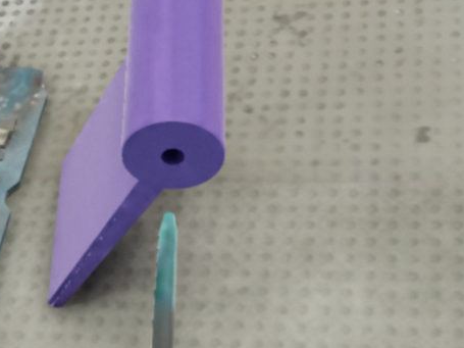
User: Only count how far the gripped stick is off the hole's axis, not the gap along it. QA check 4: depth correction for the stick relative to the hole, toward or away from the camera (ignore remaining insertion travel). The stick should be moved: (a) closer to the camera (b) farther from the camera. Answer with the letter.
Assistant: a

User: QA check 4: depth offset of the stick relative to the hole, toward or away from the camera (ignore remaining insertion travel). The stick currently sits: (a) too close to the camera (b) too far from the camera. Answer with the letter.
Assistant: b
